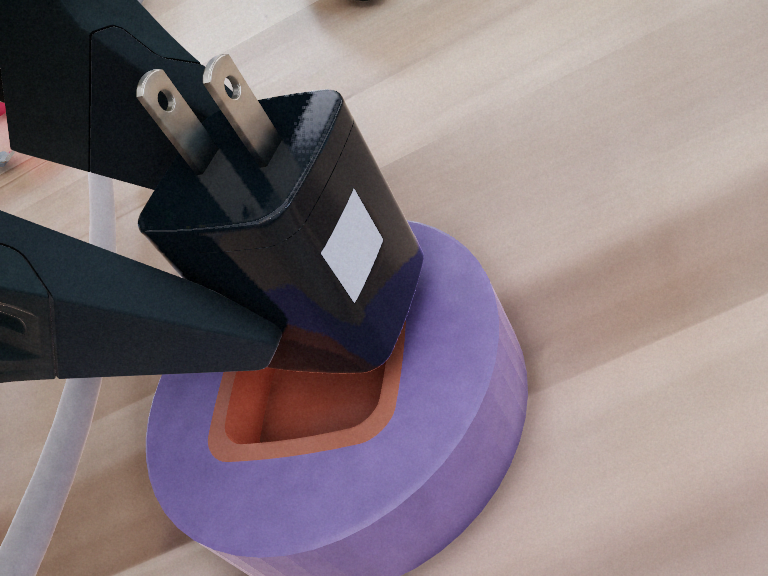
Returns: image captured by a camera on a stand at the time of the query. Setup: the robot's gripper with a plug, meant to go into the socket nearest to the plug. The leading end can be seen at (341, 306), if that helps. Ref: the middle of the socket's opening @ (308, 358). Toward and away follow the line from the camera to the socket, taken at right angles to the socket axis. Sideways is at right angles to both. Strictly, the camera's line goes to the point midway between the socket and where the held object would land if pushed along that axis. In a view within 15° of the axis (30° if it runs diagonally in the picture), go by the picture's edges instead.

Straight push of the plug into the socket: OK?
Not yet. Twist the plug 13.2 degrees counterclockwise, as seen from its top. Move the plug 11 mm left. Then guide it straight in.

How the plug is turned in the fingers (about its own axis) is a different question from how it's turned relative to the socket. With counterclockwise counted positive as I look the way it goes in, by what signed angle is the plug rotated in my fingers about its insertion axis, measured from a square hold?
-5.6°

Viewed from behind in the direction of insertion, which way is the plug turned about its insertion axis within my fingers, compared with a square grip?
Clockwise

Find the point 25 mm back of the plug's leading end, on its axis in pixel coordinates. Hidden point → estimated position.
(279, 216)

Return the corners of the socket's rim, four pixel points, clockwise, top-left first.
(254, 306), (395, 274), (379, 426), (215, 449)

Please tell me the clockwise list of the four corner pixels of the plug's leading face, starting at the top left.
(306, 248), (434, 242), (387, 379), (247, 370)

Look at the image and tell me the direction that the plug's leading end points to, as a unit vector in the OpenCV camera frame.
[0.38, 0.63, 0.68]

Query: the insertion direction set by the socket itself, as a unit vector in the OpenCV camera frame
[0.40, 0.62, 0.67]

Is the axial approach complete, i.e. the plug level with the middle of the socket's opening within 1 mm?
no

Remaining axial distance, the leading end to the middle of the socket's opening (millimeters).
5 mm
